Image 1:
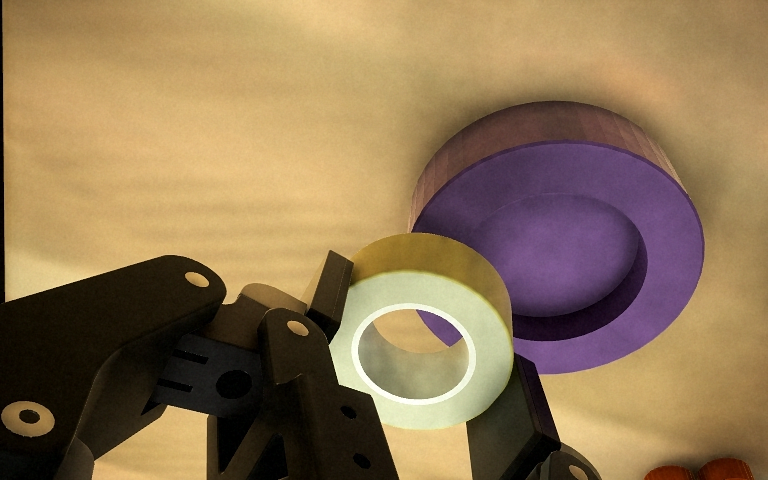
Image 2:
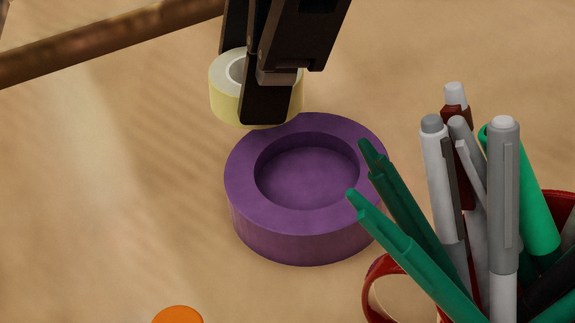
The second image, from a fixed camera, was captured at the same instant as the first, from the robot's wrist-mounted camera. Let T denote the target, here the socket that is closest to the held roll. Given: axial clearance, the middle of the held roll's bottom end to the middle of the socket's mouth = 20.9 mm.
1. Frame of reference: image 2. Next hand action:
Swing the held roll's back end 4 degrees left and 7 degrees toward the camera, pivoting on its leading end. Move the held roll 19.7 mm right and 28.7 mm toward the camera. Then slide it straight in.
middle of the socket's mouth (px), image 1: (550, 272)
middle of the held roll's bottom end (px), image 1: (420, 311)
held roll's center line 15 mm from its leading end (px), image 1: (414, 347)
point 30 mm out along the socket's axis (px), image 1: (565, 349)
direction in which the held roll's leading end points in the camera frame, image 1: [0.14, -0.46, 0.88]
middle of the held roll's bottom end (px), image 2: (257, 101)
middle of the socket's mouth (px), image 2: (306, 169)
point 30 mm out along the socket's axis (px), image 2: (302, 124)
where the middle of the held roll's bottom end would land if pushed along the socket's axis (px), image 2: (261, 132)
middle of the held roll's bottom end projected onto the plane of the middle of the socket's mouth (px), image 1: (423, 262)
